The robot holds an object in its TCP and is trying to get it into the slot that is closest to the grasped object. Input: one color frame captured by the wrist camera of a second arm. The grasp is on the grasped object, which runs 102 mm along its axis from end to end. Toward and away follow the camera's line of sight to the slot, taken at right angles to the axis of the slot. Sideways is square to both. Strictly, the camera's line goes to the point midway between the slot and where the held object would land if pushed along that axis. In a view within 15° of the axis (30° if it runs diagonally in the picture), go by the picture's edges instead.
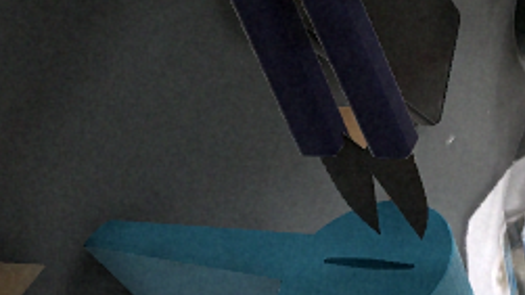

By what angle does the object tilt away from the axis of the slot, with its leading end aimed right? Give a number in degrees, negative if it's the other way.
0

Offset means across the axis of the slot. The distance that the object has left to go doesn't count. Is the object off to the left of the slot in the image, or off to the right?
It's off to the right.

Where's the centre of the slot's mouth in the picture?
(369, 263)

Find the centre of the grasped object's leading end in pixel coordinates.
(401, 237)

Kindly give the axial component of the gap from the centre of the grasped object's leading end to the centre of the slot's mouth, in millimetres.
3.0 mm

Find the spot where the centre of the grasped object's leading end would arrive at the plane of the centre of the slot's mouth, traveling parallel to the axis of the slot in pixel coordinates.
(404, 244)

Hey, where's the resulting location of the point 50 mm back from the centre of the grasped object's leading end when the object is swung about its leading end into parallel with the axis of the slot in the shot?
(333, 86)
